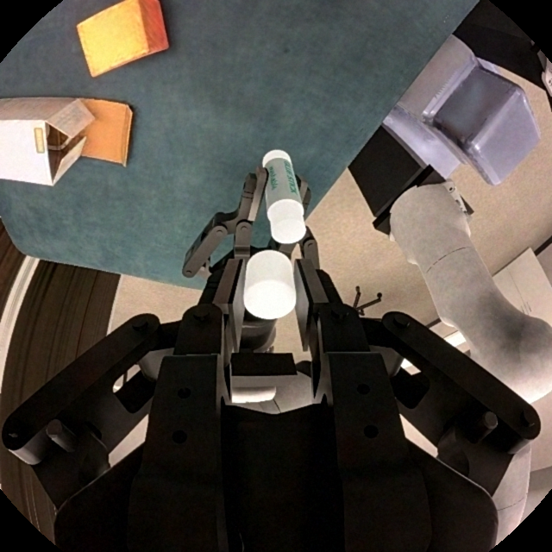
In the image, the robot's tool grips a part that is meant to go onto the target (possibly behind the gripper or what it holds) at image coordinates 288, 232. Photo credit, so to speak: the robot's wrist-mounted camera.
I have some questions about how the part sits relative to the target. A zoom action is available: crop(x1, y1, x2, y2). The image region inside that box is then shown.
crop(190, 220, 340, 370)
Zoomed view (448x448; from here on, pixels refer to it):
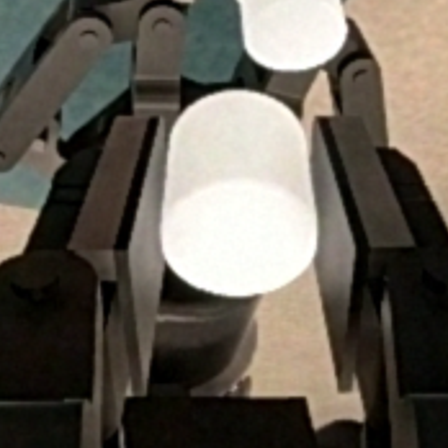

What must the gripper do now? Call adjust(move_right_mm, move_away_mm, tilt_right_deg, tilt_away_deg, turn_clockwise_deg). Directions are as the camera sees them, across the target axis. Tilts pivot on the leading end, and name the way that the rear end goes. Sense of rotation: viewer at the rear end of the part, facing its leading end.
adjust(13.1, 1.6, 1, 20, 0)

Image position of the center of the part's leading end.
[237, 148]

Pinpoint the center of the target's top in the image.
[295, 37]

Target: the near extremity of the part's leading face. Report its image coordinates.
[228, 90]

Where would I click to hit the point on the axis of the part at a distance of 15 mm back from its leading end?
[238, 204]

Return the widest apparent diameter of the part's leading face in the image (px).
136

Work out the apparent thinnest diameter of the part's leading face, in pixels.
111

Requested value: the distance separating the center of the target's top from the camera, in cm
14.1 cm

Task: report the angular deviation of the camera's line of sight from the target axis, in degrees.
47.2

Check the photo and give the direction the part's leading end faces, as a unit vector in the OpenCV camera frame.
[-0.03, -0.60, 0.80]

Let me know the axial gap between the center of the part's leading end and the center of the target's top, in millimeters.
26

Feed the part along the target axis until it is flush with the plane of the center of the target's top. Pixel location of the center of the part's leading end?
[228, 40]

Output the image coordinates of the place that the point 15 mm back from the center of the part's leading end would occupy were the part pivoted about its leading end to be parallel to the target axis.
[244, 225]
